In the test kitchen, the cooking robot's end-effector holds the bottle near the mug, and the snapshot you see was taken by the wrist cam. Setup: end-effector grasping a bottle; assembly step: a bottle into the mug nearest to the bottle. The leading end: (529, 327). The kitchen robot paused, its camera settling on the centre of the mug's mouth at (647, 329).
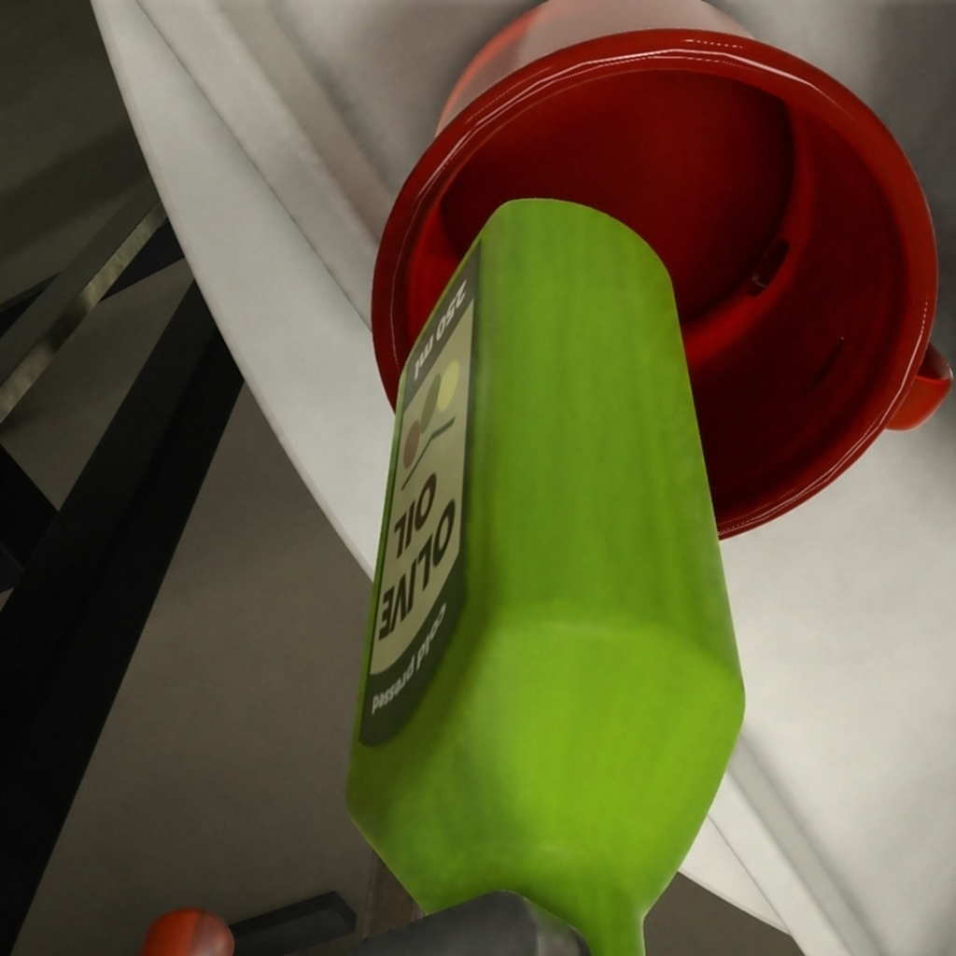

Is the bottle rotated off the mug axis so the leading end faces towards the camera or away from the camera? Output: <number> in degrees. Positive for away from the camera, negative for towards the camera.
-8

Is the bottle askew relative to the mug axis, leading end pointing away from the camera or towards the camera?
Towards

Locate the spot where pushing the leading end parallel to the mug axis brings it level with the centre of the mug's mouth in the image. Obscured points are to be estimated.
(528, 292)

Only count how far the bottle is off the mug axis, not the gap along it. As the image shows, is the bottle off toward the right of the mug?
No

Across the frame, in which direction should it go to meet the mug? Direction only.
right

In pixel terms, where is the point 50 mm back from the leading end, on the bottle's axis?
(532, 566)

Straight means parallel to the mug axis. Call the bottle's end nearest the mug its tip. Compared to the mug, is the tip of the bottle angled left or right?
Right.

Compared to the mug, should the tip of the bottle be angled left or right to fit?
Left.

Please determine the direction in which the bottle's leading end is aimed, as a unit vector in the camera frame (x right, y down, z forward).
[0.03, -0.66, 0.75]

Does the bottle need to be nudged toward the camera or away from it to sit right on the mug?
Away from it

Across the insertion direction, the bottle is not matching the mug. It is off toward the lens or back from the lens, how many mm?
Toward the lens, 9.9 mm.
